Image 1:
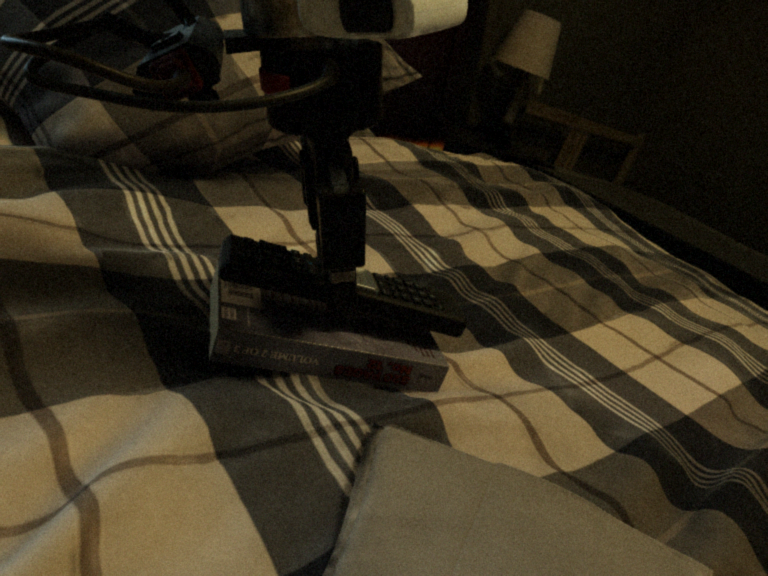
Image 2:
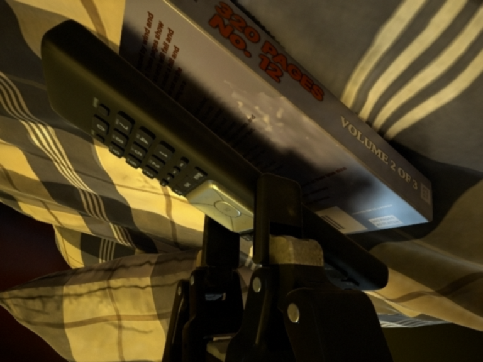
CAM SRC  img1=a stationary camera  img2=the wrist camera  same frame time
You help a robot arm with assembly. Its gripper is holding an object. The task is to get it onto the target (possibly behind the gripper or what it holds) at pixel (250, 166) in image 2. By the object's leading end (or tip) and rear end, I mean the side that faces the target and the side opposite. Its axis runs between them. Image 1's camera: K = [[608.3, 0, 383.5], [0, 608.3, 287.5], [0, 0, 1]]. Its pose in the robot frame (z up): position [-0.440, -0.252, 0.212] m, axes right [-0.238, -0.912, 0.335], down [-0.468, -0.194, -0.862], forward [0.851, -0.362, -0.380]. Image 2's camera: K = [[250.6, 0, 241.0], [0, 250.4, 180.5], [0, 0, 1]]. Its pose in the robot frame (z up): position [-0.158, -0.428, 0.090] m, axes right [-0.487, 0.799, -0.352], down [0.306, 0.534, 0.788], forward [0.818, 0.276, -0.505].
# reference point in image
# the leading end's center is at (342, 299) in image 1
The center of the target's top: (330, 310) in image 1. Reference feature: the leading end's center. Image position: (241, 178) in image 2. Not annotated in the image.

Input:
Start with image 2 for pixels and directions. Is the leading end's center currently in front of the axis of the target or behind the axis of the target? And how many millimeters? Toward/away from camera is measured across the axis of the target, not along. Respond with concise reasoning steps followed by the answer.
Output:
Image 2: leading end at (241, 178), target at (250, 166)
Image 1: leading end at (342, 299), target at (330, 310)
Let g be the gap along the axis, d the offset away from image 2's camera, and s the offset to the right in image 2
s ≈ -1.6 mm
In image 2 it looks 8.0 mm out along the axis: 0.83 g + 0.56 d = 8.0
In image 1 it looks 5.7 mm across the axis (right is positive): -0.61 d - 0.79 s = 5.7
Solving: g = 14.5 mm, d = -7.3 mm
=> In front, 7.3 mm
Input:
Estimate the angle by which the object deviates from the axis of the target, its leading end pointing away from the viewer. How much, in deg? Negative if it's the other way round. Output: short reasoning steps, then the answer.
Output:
Leading end at (241, 178)
20 mm back along its center line: (226, 209)
If it were straight, that would be at (227, 210)
The difference has a component of 0.2 px toward the viewer
At about 0.79 px/mm, that's 0.2 / 0.79 = 0.3 mm
Its rear end leans asin(0.3 / 20) = 1° that way, so its leading end points away from the viewer
=> 1
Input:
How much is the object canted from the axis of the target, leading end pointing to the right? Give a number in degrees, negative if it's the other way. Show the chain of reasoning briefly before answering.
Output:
Leading end at (241, 178)
20 mm back along its center line: (226, 209)
If it were straight, that would be at (227, 210)
The difference has a component of 1.2 px to the left
At about 2.0 px/mm, that's 1.2 / 2.0 = 0.6 mm
Its rear end leans asin(0.6 / 20) = 2° that way, so its leading end points to the right
=> 2
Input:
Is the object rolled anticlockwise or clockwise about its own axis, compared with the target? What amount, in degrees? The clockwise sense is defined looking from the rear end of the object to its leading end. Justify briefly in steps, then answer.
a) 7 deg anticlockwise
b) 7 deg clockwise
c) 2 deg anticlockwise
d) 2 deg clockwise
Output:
Across its leading end, its midline runs from (79, 58) to (351, 260)
Matched to the target, that would run from (79, 63) to (355, 259)
So it's rolled about 2° clockwise
=> d
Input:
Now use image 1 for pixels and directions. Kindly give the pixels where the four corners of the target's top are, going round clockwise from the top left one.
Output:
(217, 257), (411, 298), (450, 367), (217, 327)
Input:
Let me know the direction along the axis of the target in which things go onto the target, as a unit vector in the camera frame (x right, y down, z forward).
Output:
[-0.33, 0.86, 0.38]
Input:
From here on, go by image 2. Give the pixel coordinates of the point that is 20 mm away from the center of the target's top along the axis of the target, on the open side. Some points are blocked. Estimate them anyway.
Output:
(238, 193)
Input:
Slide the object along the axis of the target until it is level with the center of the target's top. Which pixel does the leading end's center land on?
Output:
(251, 158)
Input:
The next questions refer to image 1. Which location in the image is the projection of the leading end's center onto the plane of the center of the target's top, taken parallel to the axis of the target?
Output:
(336, 315)
